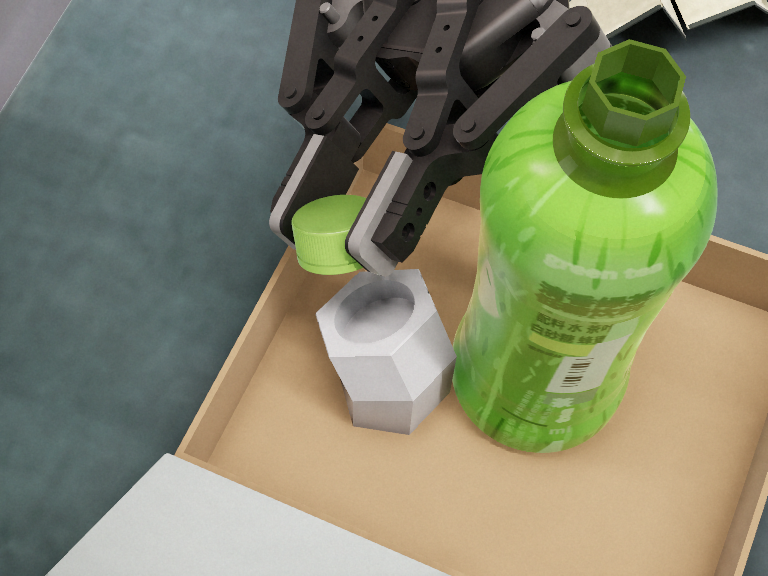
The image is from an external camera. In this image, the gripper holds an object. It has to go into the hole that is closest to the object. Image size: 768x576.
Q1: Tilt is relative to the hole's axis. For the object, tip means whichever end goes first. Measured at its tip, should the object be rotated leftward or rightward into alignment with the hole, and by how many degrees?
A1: Rightward, 14°
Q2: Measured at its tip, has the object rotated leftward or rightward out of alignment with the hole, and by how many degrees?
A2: Leftward, 14°
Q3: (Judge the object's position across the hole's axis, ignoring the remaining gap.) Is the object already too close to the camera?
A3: Yes
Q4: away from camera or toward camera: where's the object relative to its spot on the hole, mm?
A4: toward camera, 1.0 mm
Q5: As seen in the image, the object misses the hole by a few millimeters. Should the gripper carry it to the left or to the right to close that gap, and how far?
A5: To the right, 1.7 mm
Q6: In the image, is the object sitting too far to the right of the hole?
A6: No
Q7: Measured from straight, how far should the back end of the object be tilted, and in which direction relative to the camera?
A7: 10°, toward the camera
